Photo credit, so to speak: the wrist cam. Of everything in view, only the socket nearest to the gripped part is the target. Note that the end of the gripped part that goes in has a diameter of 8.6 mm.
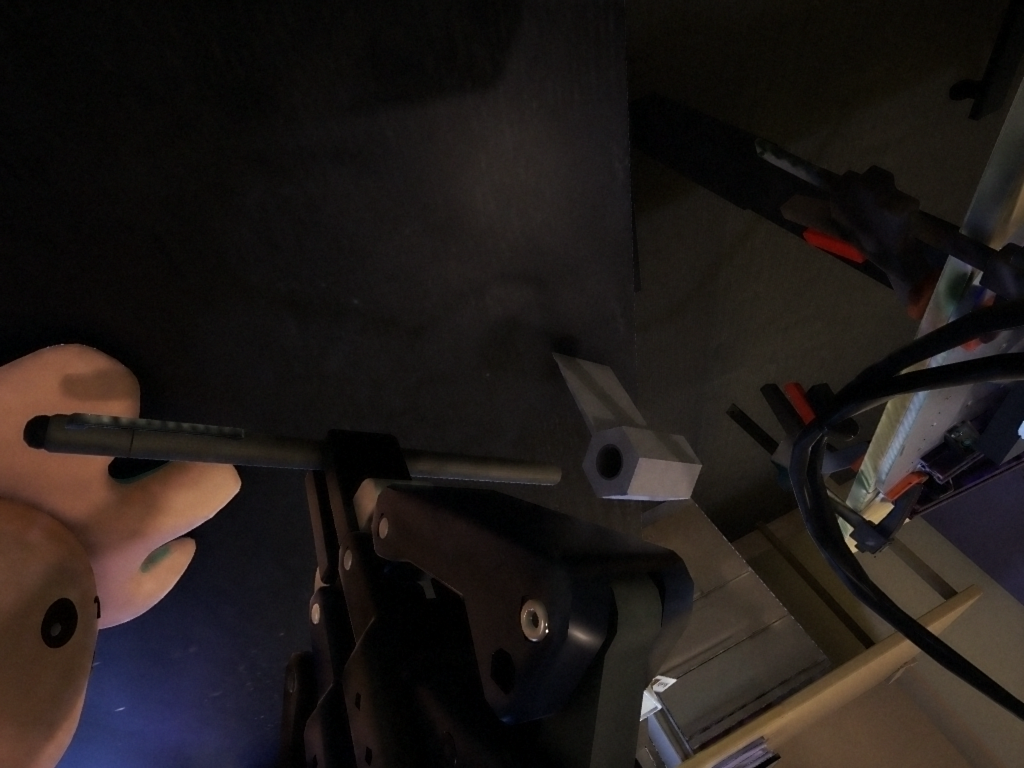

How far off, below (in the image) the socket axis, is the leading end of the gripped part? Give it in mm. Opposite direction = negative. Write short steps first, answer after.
Leading end at x=554, y=473, socket at x=609, y=462
Gap along the axis ≈ 31.2 mm
Pushed straight in, it lands at x=610, y=478
Its miss has a component of 16.1 px down in the image
Scale that way ≈ 2.42 px/mm
Offset = 16.1 / 2.42 = 6.7 mm
=> 6.7
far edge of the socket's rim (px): x=597, y=461
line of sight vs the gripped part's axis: 48°
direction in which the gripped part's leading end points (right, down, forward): [0.79, 0.16, 0.60]
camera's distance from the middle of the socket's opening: 23.6 cm
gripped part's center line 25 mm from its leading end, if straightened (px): x=502, y=469
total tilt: 0°
